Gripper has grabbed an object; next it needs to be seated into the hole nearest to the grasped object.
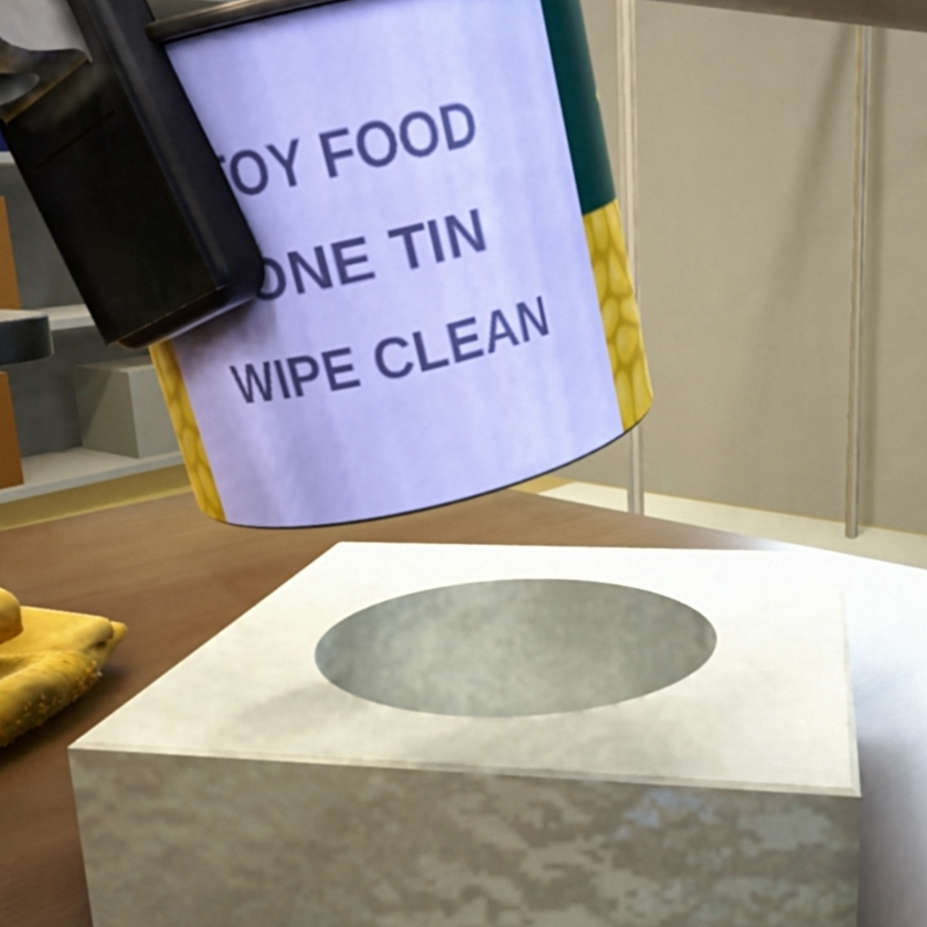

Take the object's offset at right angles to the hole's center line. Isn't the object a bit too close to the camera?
Yes
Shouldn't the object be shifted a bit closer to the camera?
No
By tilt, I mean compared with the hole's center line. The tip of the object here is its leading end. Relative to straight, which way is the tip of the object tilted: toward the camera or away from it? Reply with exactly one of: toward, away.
away
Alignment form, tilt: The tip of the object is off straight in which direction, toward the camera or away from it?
The tip is off straight by 4° away from the camera.
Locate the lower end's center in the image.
(426, 443)
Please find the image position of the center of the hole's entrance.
(515, 637)
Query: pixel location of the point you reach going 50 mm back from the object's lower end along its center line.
(332, 63)
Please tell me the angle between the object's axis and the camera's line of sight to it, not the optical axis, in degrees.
76 degrees
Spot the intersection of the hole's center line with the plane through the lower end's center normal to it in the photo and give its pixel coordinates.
(505, 414)
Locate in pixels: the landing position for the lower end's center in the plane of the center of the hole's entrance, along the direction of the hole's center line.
(441, 688)
